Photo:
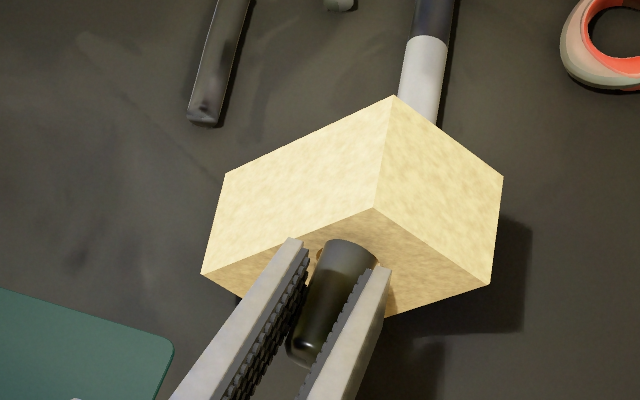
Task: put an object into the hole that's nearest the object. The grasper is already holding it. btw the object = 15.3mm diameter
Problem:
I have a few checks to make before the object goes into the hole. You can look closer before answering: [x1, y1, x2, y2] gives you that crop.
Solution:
[210, 160, 450, 400]
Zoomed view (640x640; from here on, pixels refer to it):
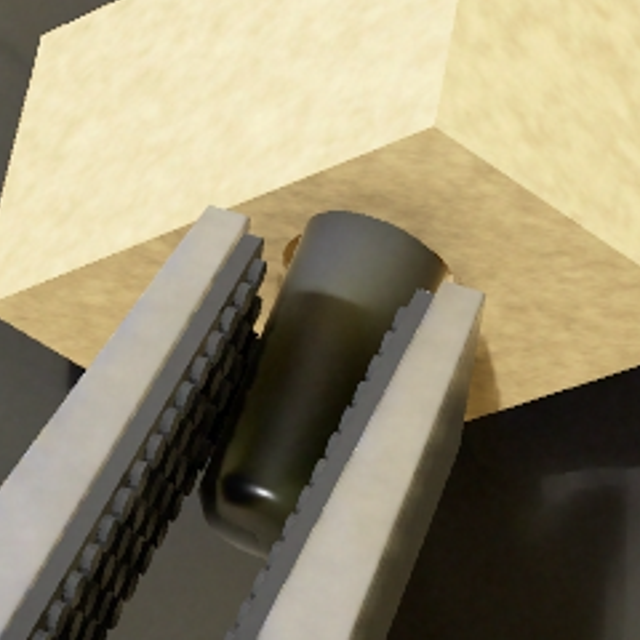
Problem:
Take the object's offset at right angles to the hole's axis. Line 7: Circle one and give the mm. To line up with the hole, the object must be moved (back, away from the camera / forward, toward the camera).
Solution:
Back, away from the camera, 7.5 mm
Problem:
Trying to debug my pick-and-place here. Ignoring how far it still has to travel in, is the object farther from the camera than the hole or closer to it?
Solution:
Closer
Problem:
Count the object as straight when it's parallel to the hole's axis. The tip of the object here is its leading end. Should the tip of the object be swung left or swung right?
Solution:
It should be swung left.
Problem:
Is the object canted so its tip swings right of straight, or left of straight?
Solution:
Right
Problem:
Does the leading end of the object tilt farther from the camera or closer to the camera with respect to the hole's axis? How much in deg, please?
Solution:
2.5 degrees closer
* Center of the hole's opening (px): (368, 270)
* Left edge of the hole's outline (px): (282, 254)
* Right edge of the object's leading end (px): (444, 280)
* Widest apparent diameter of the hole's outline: 174 px
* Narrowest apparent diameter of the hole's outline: 85 px
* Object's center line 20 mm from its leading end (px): (304, 418)
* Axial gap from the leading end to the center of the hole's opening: 2.1 mm
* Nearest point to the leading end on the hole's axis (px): (364, 288)
